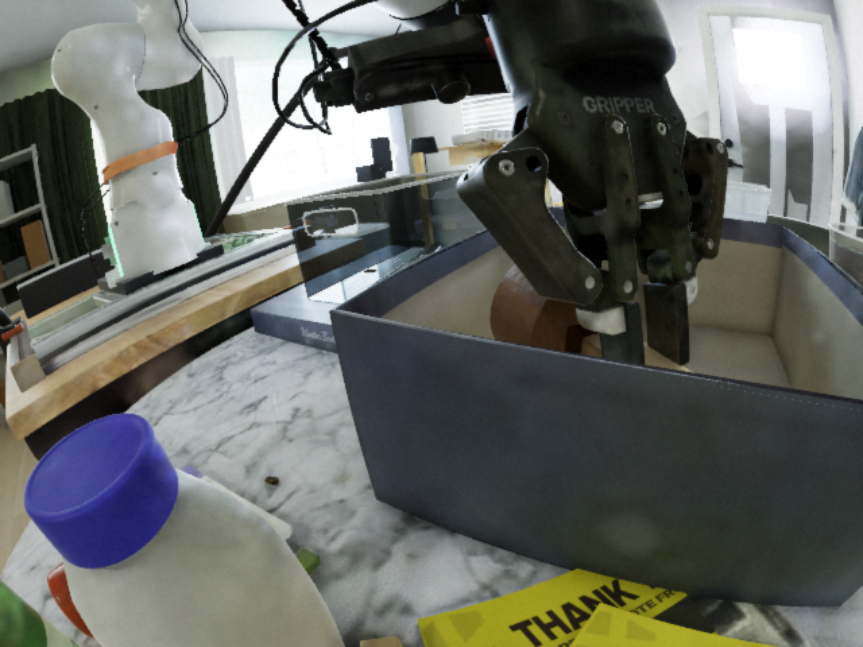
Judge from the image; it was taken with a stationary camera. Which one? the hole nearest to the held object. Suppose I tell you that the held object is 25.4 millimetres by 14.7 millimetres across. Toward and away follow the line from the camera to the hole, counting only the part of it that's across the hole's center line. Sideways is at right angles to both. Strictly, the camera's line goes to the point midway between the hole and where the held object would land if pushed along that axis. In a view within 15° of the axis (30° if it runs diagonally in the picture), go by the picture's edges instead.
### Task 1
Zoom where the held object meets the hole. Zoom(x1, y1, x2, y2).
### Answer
zoom(540, 260, 680, 400)
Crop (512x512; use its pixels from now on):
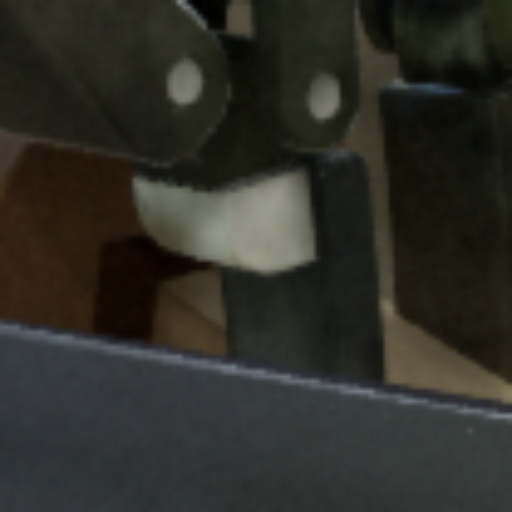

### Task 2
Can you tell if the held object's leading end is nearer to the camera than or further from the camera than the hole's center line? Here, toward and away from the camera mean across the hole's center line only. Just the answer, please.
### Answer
Further

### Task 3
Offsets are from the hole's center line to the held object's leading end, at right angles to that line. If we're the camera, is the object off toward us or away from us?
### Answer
away from us

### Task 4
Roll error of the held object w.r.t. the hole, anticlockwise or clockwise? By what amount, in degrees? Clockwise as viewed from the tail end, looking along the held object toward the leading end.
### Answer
Anticlockwise, 3°
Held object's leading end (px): x=221, y=308
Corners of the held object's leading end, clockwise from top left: x=156, y=281, x=292, y=243, x=280, y=333, x=146, y=376
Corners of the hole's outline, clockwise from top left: x=101, y=242, x=252, y=212, x=238, y=316, x=89, y=351
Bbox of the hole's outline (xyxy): [89, 212, 252, 351]
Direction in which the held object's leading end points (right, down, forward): [-0.30, -0.37, 0.88]

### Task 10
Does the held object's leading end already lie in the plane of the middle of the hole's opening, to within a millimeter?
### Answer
No
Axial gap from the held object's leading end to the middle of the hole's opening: 3.4 mm
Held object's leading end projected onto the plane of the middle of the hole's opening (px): x=207, y=299
